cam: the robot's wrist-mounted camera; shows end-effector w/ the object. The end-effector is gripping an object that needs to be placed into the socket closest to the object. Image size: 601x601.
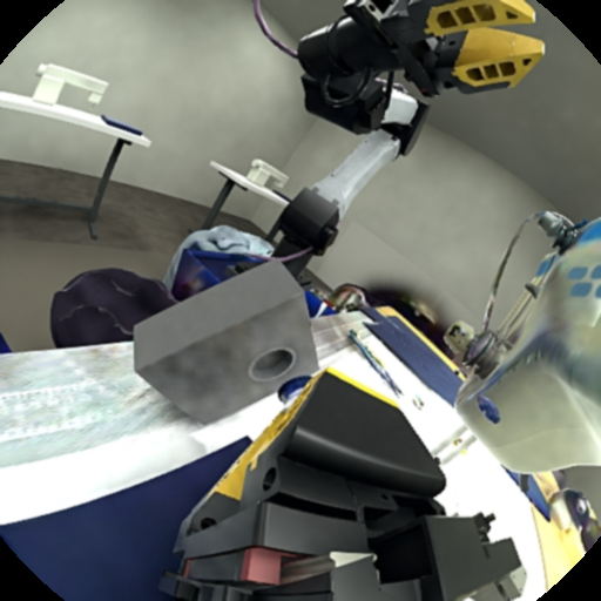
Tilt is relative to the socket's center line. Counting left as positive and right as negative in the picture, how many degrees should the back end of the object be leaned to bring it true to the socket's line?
-7°
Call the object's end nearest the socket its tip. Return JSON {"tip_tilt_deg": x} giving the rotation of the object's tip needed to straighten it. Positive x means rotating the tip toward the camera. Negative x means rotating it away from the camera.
{"tip_tilt_deg": 7}
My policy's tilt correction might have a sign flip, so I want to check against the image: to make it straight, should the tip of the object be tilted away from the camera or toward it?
The tip should be tilted toward the camera.
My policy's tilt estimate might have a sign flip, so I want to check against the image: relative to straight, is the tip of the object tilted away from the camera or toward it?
The tip is tilted away from the camera.
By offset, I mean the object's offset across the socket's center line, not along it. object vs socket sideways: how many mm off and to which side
5.7 mm, right
